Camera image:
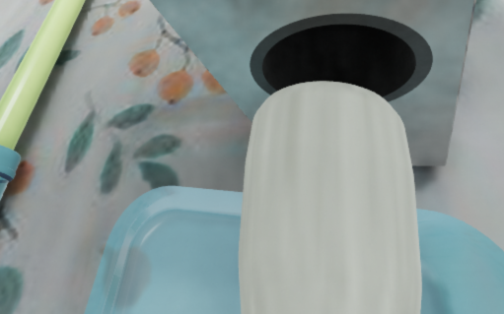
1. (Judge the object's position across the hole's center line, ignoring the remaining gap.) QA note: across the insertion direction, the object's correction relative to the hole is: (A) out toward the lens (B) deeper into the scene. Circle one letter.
A

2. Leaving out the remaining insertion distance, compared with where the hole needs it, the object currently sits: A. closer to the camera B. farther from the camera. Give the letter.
B

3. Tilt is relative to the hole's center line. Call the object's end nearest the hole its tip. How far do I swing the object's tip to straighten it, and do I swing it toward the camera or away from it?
3°, toward the camera

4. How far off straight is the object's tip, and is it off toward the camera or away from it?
3°, away from the camera

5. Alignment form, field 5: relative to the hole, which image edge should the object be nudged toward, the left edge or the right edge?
Right edge
